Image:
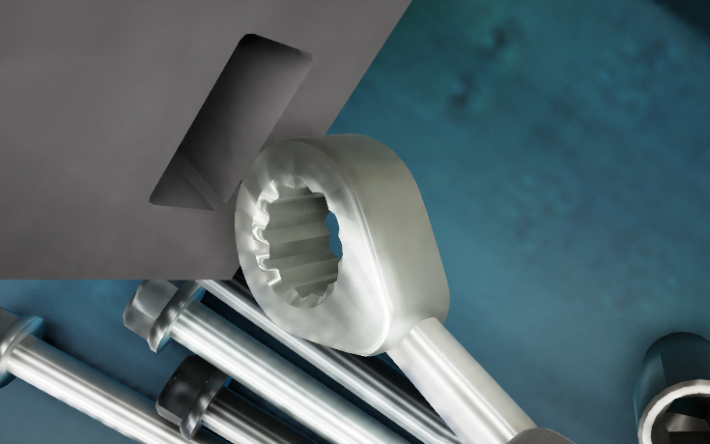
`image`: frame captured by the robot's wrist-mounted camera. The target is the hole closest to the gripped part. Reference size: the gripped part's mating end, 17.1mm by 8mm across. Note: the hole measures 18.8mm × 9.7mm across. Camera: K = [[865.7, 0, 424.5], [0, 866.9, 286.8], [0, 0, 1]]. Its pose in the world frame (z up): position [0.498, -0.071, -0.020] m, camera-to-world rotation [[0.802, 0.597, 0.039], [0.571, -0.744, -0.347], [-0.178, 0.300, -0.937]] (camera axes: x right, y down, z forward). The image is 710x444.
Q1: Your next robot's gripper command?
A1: Twist the gripped part 13.5° clockwise, as seen from its tail end. Then guide it straight in.
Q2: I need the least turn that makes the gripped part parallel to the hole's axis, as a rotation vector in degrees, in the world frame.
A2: [0, 0, 0]
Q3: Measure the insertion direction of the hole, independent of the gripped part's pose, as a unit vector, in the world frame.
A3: [-0.89, 0.00, -0.45]
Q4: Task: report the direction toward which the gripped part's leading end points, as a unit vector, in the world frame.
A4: [-0.89, 0.00, -0.46]
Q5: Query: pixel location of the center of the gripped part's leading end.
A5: [274, 174]
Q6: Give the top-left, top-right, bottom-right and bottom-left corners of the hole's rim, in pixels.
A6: [245, 30], [318, 56], [221, 211], [145, 204]
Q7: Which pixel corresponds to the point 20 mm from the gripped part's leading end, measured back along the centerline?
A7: [413, 327]
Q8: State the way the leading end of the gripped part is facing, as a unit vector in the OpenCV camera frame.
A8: [-0.63, -0.67, 0.39]
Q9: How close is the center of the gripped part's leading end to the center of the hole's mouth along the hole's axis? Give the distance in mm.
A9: 6.8 mm
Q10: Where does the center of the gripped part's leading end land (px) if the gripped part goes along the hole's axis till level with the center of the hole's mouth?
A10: [233, 129]
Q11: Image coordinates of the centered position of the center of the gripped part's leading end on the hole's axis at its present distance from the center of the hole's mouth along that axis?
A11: [274, 174]
